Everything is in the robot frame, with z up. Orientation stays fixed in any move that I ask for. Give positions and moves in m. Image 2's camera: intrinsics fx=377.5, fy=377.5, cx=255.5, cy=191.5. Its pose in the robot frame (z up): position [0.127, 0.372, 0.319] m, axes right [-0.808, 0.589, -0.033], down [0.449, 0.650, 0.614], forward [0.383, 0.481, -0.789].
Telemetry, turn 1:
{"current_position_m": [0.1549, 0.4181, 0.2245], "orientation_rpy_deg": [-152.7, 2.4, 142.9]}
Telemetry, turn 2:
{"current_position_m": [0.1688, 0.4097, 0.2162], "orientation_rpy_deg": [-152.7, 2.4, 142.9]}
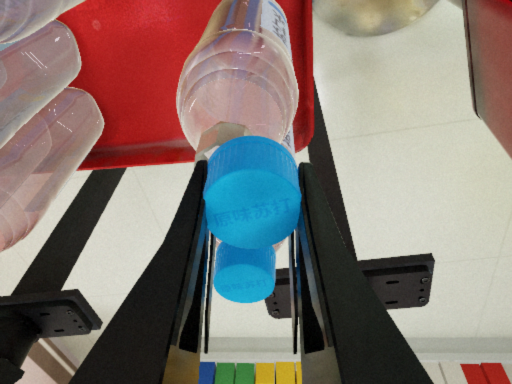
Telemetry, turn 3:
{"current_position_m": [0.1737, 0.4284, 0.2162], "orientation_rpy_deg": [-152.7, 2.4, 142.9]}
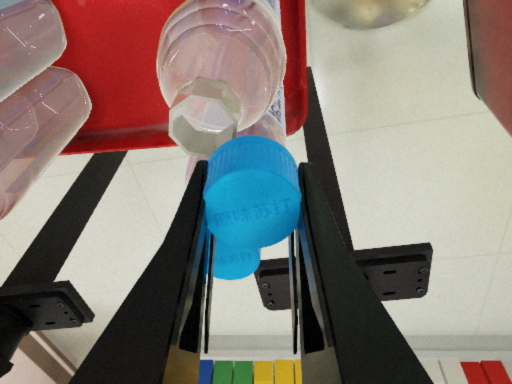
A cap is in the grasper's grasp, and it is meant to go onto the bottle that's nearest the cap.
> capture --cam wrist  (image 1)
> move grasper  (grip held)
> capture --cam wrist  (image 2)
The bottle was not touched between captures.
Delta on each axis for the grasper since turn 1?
[0.0188, 0.0103, -0.0083]

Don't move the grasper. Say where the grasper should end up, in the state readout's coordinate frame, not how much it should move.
[0.1737, 0.4284, 0.2162]
